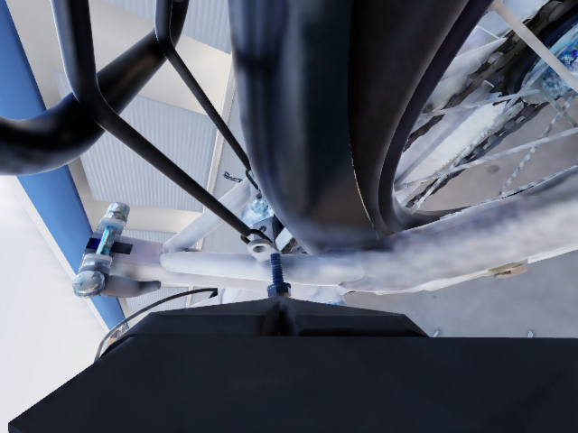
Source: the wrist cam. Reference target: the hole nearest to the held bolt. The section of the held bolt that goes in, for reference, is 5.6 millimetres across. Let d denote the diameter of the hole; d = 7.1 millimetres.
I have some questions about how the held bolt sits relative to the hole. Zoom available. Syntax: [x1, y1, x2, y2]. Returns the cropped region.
[220, 230, 320, 330]
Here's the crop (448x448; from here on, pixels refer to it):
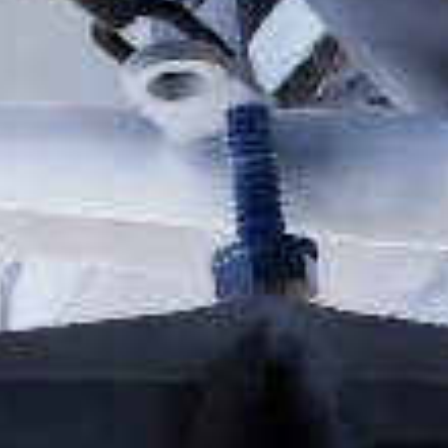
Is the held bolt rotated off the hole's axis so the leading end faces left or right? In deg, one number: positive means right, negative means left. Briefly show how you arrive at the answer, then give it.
Leading end at x=247, y=113
20 mm back along its center line: x=266, y=280
If it were straight, that would be at x=266, y=281
The difference has a component of 0.5 px right
At about 9.39 px/mm, that's 0.5 / 9.39 = 0.1 mm
Its rear end leans asin(0.1 / 20) = 0° that way
Final answer: 0
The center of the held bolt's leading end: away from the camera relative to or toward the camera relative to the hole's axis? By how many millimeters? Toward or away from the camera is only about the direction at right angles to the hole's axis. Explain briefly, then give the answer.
Leading end at x=247, y=113, hole at x=177, y=85
Gap along the axis ≈ 2.3 mm
Pushed straight in, it lands at x=245, y=96
Its miss has a component of 18.0 px away from the camera
Scale that way ≈ 4.0 px/mm
Offset = 18.0 / 4.0 = 4.5 mm
Final answer: Away, 4.5 mm
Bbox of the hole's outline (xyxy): [146, 70, 208, 100]
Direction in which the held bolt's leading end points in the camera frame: [-0.14, -0.79, 0.60]
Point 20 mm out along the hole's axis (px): x=189, y=254
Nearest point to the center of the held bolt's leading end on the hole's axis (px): x=179, y=103
